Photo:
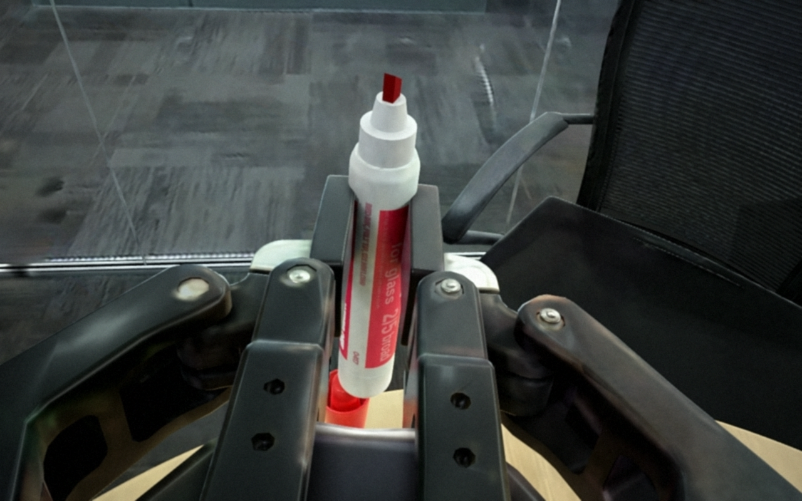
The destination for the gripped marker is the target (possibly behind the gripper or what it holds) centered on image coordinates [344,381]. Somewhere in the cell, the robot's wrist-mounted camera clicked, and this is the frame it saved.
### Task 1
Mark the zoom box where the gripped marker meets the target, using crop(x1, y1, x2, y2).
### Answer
crop(290, 300, 410, 420)
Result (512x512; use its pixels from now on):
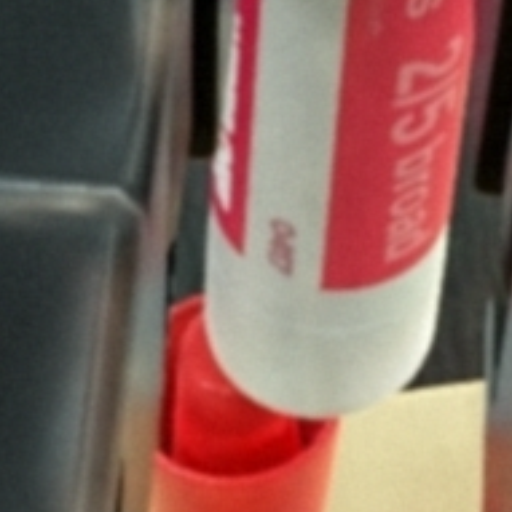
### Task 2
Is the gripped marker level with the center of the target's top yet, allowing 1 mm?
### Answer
No
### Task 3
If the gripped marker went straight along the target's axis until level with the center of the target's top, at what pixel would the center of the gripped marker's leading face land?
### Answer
(318, 367)
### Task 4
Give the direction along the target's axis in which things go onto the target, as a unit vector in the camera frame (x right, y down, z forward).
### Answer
[-0.04, 0.73, 0.68]
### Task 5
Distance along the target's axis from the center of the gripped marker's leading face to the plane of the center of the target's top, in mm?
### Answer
6 mm
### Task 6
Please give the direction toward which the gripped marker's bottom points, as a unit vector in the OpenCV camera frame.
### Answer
[-0.10, 0.71, 0.69]
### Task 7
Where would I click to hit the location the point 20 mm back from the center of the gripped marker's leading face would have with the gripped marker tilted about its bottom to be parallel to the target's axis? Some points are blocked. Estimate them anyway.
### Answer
(319, 166)
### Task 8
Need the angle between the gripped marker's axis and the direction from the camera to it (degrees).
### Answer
34
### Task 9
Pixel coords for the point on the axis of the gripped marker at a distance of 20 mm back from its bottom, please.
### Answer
(333, 171)
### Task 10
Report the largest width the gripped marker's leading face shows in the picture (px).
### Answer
227
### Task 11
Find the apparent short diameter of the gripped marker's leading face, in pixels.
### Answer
191
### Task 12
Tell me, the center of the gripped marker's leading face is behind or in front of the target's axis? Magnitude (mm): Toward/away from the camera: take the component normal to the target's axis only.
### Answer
2 mm in front
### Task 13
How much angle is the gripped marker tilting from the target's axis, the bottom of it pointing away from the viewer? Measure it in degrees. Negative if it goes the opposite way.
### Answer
1
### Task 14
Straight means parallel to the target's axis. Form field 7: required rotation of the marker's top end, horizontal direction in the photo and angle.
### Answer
Left, 3°
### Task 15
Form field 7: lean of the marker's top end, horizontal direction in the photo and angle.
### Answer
Right, 3°
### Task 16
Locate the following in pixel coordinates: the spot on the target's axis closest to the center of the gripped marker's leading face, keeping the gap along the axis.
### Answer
(230, 301)
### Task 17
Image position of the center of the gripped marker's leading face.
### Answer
(318, 323)
